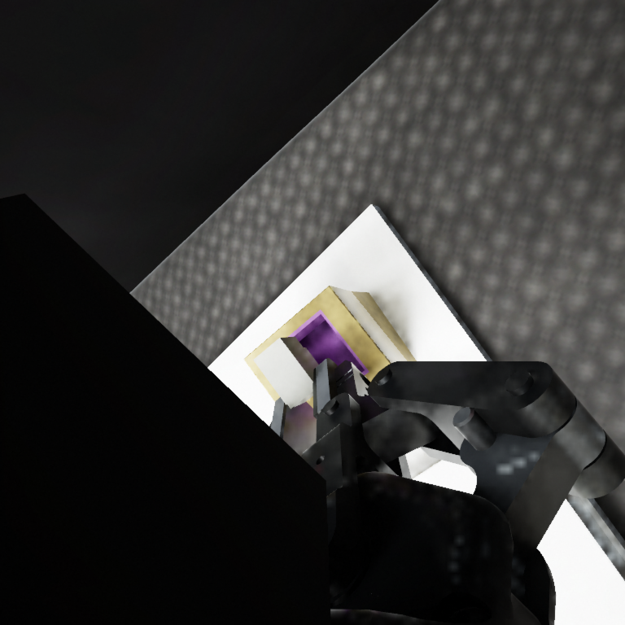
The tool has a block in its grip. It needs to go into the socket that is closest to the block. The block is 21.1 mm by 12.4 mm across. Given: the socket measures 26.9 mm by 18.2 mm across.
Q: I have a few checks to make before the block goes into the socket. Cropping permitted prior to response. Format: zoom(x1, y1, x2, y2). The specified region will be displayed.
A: zoom(210, 260, 390, 440)
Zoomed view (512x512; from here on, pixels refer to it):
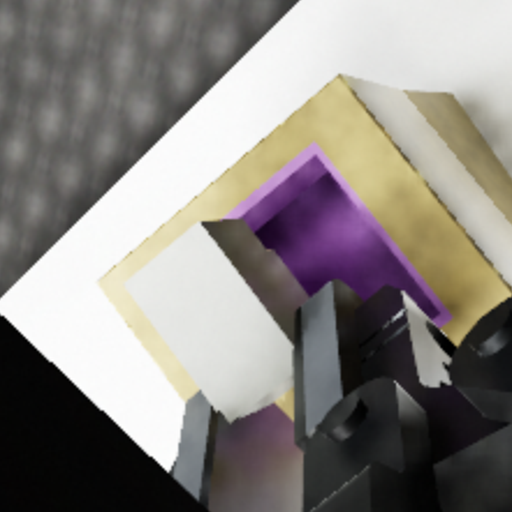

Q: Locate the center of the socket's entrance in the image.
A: [325, 274]

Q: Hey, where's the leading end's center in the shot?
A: [278, 304]

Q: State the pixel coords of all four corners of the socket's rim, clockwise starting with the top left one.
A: [214, 238], [315, 153], [440, 313], [335, 397]

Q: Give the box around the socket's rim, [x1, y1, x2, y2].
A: [214, 153, 440, 397]

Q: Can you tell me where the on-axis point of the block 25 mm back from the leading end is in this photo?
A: [216, 322]

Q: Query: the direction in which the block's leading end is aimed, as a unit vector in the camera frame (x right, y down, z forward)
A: [0.29, 0.01, 0.96]

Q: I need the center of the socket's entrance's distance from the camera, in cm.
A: 21.1 cm

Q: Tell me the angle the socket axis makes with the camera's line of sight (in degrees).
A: 16.0°

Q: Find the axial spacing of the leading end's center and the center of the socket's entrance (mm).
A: 0.7 mm

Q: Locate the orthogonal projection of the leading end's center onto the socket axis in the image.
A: [323, 275]

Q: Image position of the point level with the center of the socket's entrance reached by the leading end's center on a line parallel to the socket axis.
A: [280, 304]

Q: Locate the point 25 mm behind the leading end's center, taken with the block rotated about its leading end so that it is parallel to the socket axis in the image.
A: [215, 319]

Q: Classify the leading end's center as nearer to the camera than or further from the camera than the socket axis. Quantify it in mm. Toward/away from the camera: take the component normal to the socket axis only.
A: further, 7.0 mm

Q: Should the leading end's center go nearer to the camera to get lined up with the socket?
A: yes
